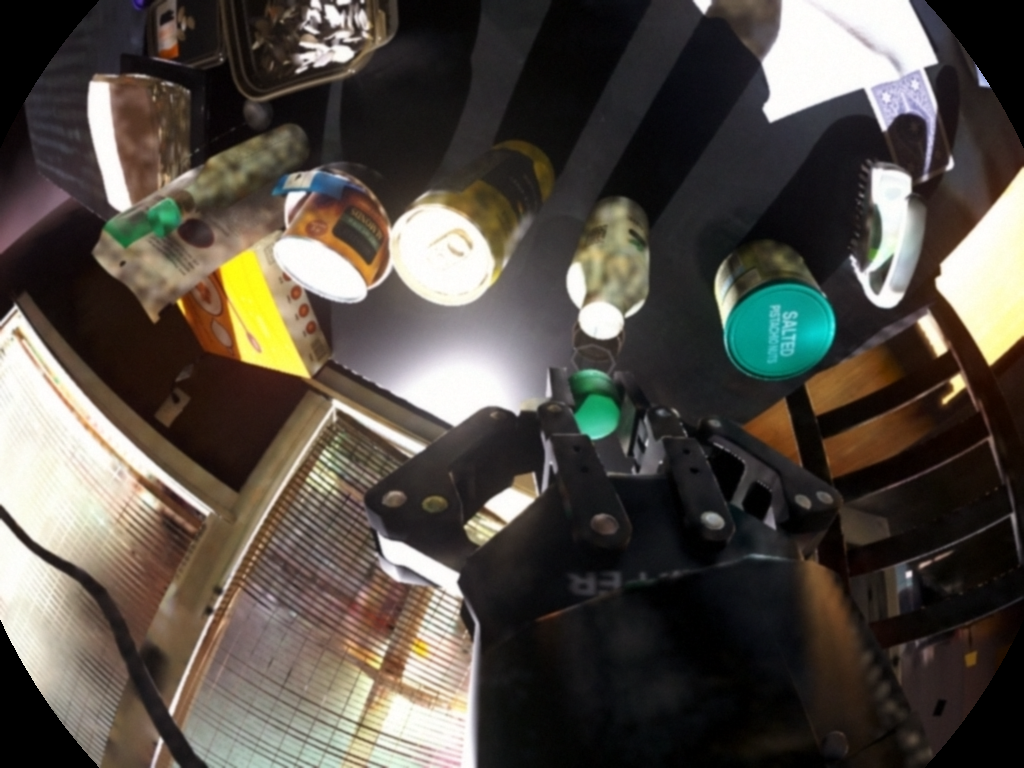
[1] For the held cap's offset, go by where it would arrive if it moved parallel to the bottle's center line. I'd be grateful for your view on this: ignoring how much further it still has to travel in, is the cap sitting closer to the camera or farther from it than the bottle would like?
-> farther
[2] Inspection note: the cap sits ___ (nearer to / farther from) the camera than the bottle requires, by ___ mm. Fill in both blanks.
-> Farther from, 10.8 mm
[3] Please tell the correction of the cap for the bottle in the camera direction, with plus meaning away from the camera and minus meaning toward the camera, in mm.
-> -10.8 mm
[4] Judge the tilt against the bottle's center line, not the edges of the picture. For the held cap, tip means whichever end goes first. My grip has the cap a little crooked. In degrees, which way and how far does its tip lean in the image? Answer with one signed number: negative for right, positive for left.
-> 13°
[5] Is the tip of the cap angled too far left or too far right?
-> Too far left
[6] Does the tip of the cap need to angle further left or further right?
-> Further right
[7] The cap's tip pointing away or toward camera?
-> away
